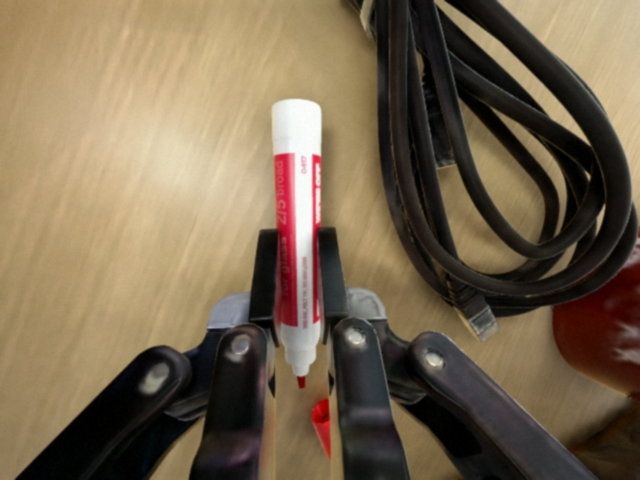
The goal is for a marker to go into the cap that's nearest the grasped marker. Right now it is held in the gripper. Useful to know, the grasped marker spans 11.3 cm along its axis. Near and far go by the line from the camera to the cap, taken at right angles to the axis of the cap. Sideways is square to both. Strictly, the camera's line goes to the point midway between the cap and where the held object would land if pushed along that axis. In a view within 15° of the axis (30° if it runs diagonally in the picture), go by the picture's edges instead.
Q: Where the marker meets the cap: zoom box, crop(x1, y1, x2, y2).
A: crop(210, 270, 420, 480)
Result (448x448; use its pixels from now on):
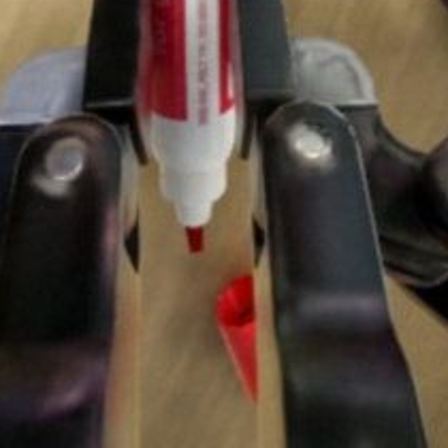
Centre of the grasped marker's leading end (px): [195, 248]
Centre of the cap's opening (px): [245, 300]
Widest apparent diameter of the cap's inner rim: 61 px
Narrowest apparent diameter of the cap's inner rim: 42 px
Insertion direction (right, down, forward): [0.41, 0.89, 0.19]
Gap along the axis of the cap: 30.8 mm
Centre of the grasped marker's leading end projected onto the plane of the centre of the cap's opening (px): [257, 363]
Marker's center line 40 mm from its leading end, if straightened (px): [105, 80]
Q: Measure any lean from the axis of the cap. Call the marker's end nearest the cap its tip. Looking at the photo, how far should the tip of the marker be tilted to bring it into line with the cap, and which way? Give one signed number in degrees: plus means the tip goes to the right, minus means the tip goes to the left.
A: 23°
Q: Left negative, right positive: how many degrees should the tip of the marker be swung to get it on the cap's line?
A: 23°
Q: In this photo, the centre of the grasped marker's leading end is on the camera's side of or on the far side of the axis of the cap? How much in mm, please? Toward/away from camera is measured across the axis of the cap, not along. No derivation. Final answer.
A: Camera's side, 16.4 mm
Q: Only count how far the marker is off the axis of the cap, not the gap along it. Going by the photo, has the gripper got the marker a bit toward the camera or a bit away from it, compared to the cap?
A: A bit toward the camera, 16.4 mm.
